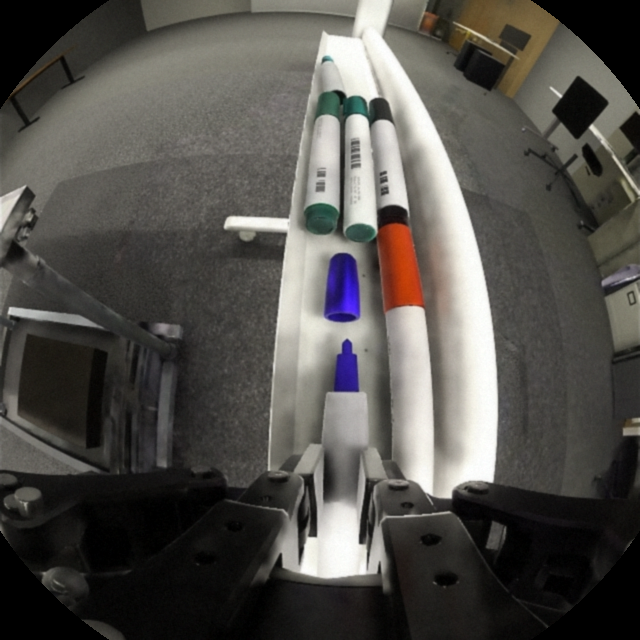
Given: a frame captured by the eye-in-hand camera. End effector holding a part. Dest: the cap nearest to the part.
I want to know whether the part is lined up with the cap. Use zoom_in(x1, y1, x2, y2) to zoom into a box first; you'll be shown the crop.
zoom_in(260, 290, 410, 440)
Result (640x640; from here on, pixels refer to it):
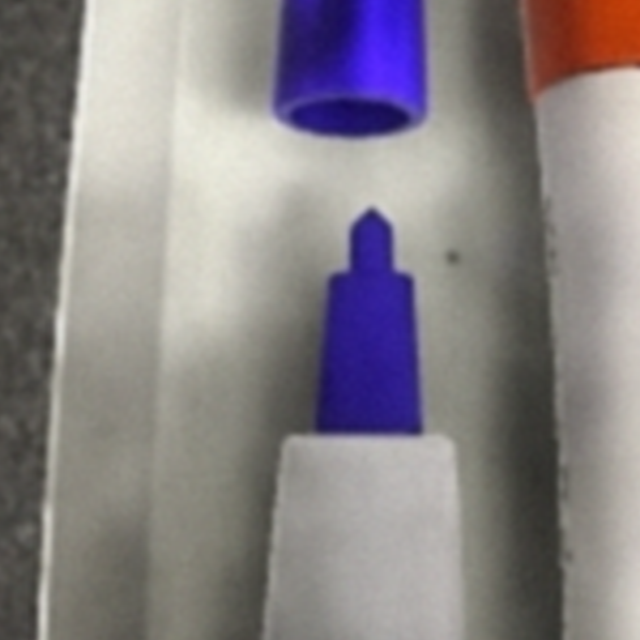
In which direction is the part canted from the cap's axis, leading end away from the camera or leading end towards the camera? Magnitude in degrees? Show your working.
If it were straight, the part would be seen about 77° from end-on
It's seen about 75° from end-on
Its tail end leans 77 - 75 = 2° towards the camera, so its leading end points away from the camera
=> Away, 2 deg
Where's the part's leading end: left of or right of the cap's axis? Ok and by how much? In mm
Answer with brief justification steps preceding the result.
Leading end at (371, 205), cap at (349, 117)
Gap along the axis ≈ 8.6 mm
Pushed straight in, it lands at (373, 119)
Its miss has a component of 23.6 px right
Scale that way ≈ 10.29 px/mm
Offset = 23.6 / 10.29 = 2.3 mm
=> Right, 2.3 mm
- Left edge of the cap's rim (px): (288, 116)
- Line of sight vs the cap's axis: 73 deg
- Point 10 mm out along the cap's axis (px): (347, 218)
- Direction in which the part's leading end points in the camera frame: [0.03, -0.95, 0.32]
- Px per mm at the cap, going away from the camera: 3.1
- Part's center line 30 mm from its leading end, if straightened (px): (362, 524)
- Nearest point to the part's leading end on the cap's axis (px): (347, 204)
